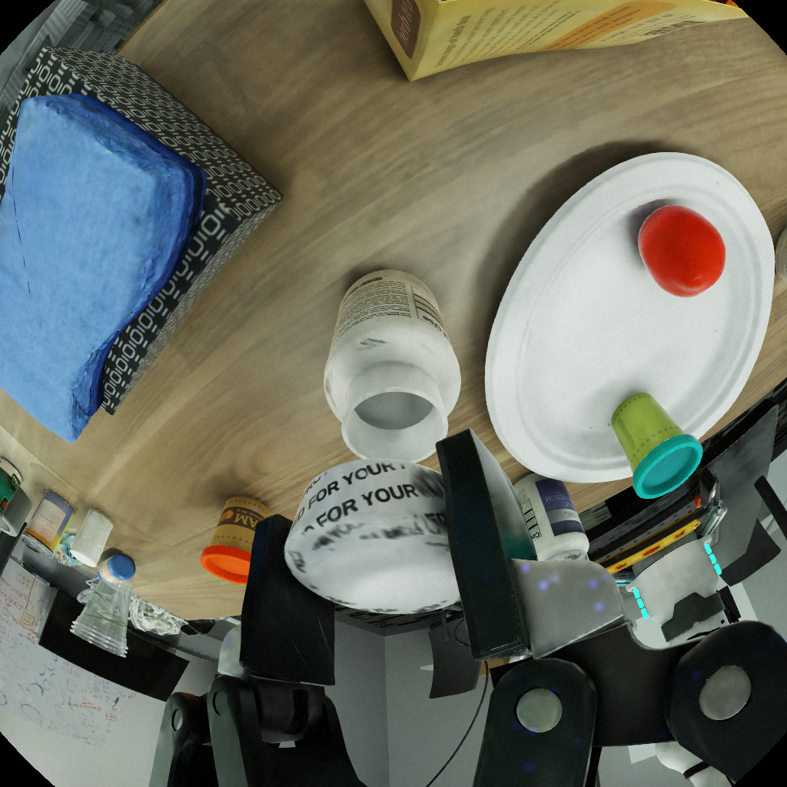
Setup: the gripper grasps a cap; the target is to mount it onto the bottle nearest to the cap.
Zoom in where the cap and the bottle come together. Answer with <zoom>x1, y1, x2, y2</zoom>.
<zoom>260, 340, 550, 630</zoom>
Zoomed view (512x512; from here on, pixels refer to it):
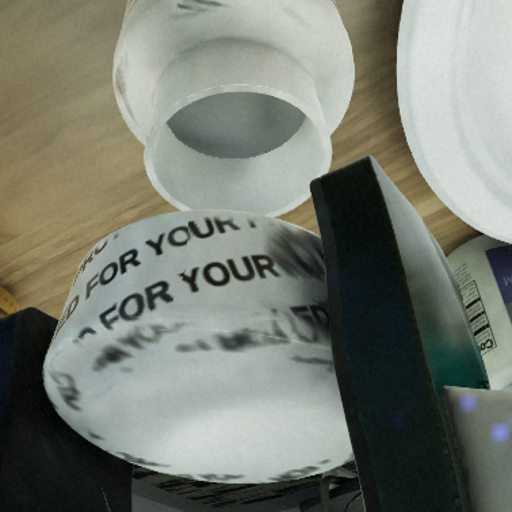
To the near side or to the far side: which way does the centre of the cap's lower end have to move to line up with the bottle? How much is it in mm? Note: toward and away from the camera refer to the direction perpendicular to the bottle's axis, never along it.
2.0 mm to the far side
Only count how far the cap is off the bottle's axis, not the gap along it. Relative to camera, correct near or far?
Far
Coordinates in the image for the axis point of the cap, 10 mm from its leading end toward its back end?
[221, 375]
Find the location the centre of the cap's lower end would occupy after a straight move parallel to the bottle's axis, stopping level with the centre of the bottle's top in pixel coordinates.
[222, 152]
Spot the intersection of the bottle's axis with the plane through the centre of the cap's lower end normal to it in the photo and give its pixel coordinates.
[247, 317]
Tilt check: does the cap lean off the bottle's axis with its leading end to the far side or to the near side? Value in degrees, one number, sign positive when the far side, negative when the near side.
6
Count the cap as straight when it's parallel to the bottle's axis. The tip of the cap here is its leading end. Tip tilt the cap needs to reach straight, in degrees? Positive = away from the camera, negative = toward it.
-6°
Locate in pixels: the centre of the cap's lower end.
[227, 310]
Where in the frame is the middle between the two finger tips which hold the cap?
[206, 280]
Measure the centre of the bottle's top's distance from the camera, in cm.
10.2 cm
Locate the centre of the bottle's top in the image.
[238, 161]
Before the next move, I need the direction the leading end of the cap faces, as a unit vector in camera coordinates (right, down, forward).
[0.06, -0.52, 0.85]
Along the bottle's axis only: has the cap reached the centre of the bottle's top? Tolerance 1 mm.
No
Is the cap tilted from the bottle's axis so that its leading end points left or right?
Right
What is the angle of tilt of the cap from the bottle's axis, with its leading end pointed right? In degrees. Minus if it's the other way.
5
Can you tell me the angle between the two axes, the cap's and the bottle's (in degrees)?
7
